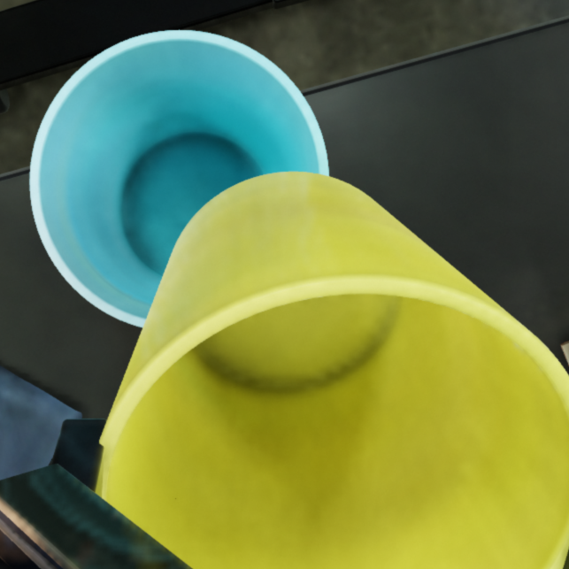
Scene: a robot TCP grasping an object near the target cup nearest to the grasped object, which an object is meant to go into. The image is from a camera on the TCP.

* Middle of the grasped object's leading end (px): [286, 286]
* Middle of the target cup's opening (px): [178, 182]
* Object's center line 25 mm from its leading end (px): [299, 336]
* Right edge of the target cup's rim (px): [320, 181]
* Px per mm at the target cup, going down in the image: 3.9
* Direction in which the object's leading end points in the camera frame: [-0.03, -0.47, 0.88]
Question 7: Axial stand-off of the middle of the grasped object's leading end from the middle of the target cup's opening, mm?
Unclear when looking along the axis: roughly 18 to 45 mm. A side view would help.
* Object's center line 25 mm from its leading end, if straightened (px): [290, 285]
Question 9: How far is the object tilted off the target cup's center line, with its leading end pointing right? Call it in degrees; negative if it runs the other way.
-4.3
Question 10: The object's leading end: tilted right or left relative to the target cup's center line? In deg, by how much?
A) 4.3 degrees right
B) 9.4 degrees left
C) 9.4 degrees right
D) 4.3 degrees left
D
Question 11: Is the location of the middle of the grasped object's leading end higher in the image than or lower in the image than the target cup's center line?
Lower
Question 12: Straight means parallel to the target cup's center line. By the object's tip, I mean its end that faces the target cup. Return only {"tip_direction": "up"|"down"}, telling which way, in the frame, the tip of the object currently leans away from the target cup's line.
{"tip_direction": "up"}
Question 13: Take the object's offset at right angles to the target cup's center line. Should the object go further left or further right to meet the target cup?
left
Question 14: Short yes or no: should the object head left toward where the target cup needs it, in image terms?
Yes
